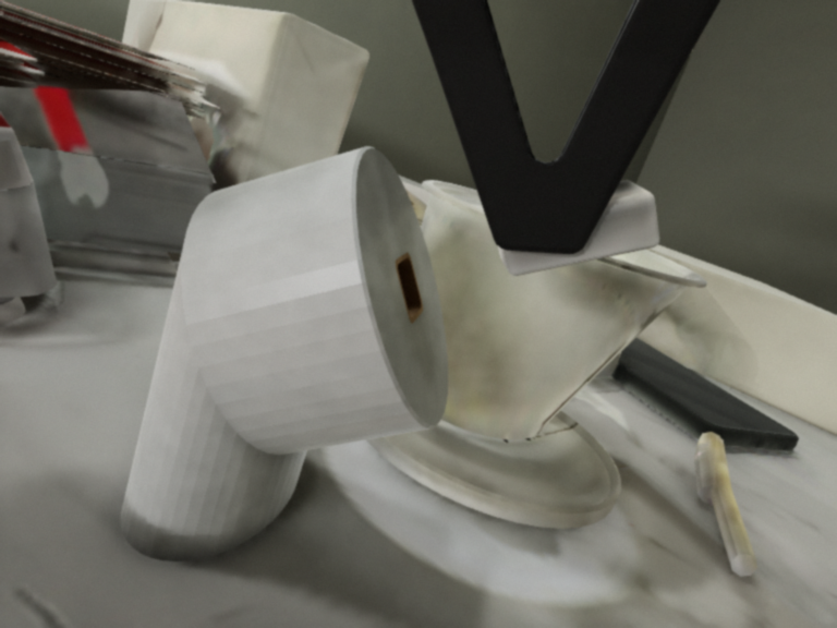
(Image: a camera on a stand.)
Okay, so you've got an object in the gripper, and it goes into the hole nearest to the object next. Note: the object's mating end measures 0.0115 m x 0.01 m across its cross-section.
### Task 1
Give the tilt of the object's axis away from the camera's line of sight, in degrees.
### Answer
86
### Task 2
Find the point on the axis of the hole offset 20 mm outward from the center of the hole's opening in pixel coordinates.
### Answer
(503, 264)
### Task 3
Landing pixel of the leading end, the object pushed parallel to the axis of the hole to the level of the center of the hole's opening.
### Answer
(392, 270)
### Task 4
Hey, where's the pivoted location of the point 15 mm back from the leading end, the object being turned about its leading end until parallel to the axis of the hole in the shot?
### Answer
(578, 225)
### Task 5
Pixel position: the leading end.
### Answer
(496, 245)
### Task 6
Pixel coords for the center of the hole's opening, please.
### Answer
(409, 286)
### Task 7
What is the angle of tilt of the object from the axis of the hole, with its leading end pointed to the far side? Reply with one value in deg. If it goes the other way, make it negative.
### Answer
0
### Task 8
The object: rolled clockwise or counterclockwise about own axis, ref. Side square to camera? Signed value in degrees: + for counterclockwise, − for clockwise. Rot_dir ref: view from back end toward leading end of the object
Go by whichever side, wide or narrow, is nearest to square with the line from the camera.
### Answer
18
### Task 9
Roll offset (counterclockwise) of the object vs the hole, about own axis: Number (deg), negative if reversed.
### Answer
13
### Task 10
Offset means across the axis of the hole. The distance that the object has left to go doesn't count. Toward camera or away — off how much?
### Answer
11.0 mm toward the camera.
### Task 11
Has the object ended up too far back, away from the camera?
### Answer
No
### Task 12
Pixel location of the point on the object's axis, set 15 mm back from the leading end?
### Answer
(578, 225)
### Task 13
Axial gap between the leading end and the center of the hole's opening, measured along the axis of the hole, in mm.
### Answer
20.3 mm
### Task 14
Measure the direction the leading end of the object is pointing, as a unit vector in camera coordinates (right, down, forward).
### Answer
[-0.95, 0.21, 0.22]
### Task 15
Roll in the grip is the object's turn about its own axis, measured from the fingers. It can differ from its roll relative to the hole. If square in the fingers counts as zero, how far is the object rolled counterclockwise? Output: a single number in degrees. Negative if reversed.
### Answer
11
